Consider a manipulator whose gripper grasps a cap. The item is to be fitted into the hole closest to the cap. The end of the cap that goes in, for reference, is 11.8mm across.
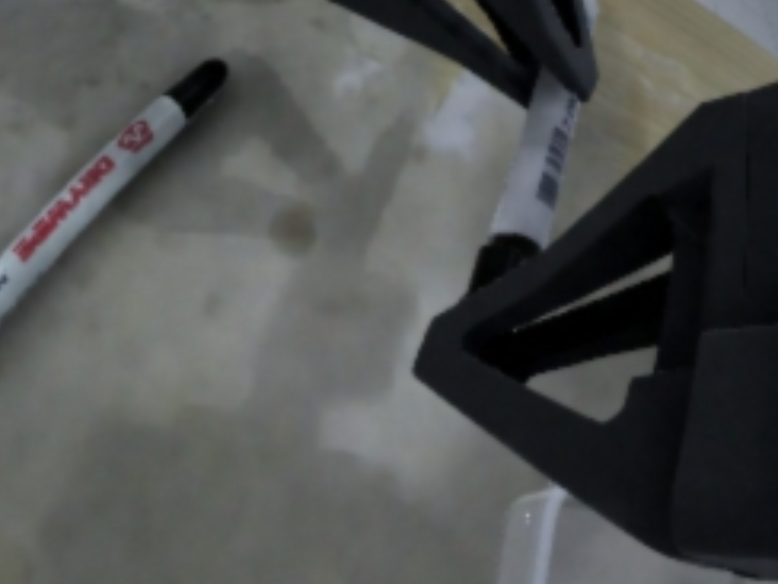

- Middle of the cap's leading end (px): [502, 255]
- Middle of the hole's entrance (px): [515, 247]
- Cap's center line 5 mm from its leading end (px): [497, 273]
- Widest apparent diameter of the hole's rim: 50 px
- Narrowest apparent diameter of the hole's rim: 24 px
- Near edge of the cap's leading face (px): [505, 243]
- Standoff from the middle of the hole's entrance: 3.0 mm
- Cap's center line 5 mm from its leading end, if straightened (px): [496, 273]
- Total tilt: 3 deg
